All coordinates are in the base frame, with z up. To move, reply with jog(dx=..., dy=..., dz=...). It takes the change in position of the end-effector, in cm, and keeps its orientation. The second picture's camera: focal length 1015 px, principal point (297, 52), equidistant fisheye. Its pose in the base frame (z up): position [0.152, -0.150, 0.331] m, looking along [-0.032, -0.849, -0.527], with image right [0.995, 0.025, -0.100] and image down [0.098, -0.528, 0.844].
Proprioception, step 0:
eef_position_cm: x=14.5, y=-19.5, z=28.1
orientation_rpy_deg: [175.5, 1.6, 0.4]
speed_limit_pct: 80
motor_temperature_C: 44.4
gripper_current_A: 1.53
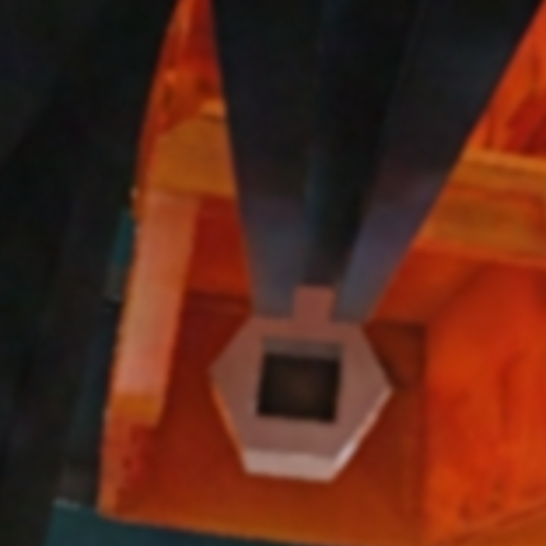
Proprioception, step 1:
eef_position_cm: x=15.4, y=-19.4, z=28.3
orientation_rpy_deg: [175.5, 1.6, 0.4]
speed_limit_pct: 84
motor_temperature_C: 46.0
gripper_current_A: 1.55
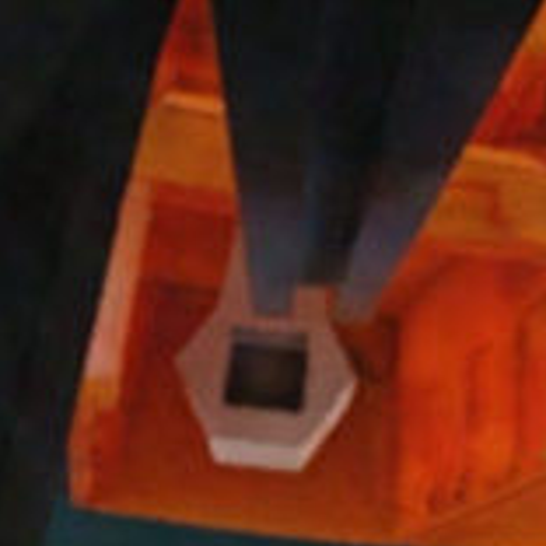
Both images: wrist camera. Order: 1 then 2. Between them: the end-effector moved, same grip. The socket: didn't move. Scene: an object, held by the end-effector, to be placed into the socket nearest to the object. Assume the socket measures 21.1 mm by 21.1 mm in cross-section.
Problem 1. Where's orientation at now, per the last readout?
[175.5, 1.6, 0.4]

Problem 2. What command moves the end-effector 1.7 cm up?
jog(dx=0.0, dy=0.0, dz=1.7)
